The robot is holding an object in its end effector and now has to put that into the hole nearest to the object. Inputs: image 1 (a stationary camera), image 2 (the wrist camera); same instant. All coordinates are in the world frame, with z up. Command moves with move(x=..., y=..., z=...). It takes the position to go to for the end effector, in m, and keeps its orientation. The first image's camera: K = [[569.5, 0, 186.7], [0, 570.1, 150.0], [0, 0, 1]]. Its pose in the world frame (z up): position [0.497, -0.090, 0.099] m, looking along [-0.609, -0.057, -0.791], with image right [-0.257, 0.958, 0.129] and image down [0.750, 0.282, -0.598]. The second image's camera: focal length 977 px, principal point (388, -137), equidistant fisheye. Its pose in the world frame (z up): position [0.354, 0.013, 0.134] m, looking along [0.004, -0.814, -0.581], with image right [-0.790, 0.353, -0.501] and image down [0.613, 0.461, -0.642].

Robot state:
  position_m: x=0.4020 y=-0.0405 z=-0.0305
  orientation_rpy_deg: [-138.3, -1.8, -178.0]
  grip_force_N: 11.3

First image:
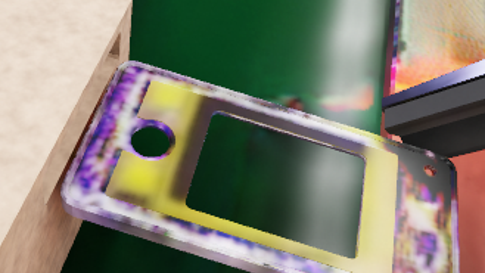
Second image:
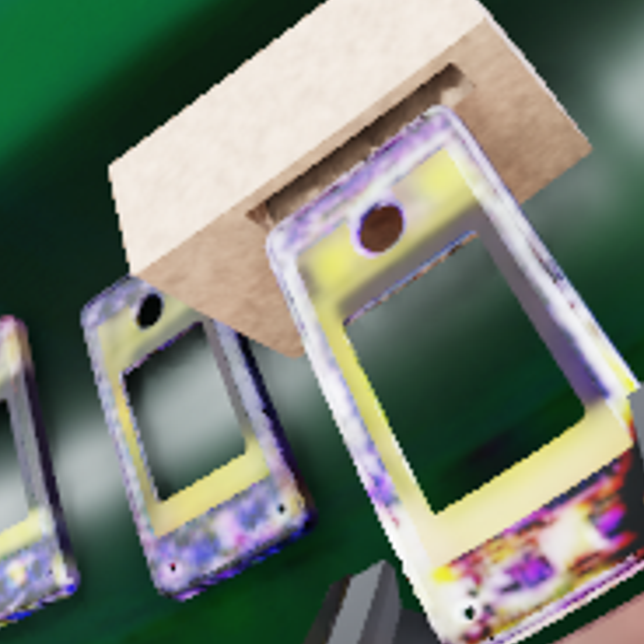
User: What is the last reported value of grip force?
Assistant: 11.3 N
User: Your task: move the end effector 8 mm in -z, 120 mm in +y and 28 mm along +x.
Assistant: move(x=0.4300, y=0.0795, z=-0.0385)
